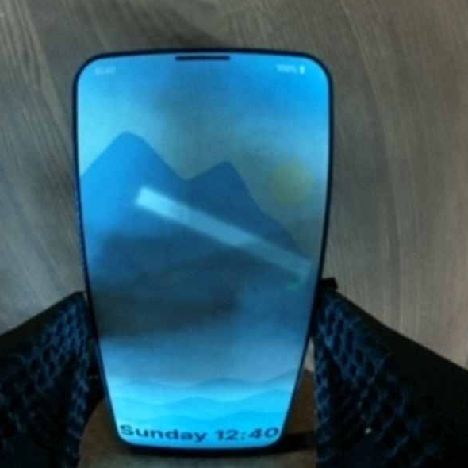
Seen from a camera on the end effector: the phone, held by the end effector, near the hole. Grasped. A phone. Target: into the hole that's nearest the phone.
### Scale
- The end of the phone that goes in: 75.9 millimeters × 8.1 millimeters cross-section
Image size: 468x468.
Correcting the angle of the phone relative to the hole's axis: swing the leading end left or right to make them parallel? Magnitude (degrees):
Left, 1°
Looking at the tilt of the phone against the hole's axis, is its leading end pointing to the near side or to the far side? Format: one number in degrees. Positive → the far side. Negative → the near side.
-7
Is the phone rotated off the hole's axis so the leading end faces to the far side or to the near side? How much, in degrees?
Near side, 7°
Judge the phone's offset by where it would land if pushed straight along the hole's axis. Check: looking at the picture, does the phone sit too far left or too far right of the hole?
Too far left
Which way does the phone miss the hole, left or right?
left
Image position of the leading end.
(198, 443)
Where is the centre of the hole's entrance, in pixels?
(229, 448)
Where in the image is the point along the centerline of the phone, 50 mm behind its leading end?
(201, 372)
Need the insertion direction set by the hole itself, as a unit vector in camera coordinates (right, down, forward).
[0.01, 0.95, 0.32]
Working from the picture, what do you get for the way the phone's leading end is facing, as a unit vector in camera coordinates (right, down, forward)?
[0.01, 0.98, 0.21]
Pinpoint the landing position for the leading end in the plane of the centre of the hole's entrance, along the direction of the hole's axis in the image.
(198, 447)
